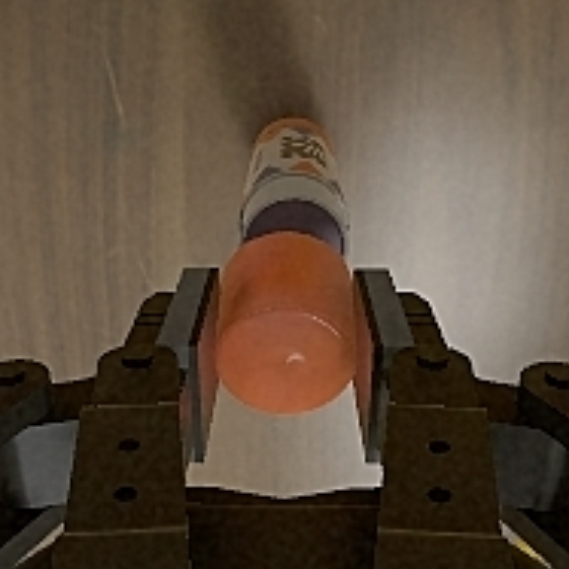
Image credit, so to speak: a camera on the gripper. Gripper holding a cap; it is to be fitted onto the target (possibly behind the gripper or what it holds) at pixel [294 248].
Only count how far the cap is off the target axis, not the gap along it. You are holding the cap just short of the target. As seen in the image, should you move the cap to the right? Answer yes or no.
Yes
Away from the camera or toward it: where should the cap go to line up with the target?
Toward it
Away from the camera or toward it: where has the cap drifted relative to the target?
Away from it
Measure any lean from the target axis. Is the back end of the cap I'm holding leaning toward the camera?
No.
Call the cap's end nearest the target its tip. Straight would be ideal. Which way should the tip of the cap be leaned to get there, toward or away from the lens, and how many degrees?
Away from the lens, 12.4°
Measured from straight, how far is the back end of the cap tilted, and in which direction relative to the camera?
12.4°, away from the camera
